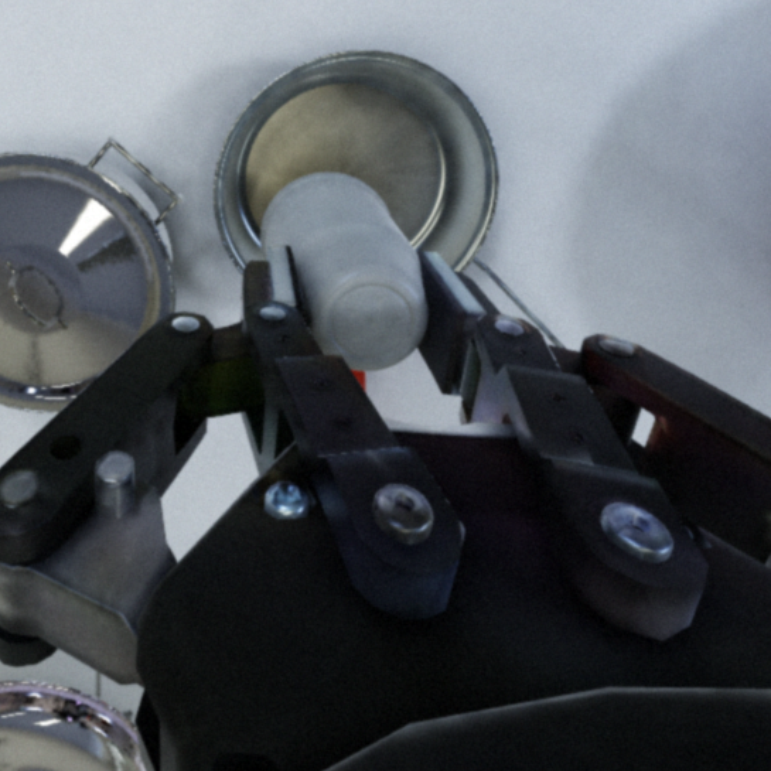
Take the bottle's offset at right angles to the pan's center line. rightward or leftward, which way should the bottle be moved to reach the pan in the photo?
rightward
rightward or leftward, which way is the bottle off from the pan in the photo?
leftward
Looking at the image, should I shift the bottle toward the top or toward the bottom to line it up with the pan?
Shift it toward the top of the image.
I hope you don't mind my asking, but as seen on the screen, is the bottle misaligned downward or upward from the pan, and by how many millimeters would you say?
Downward, 14 mm
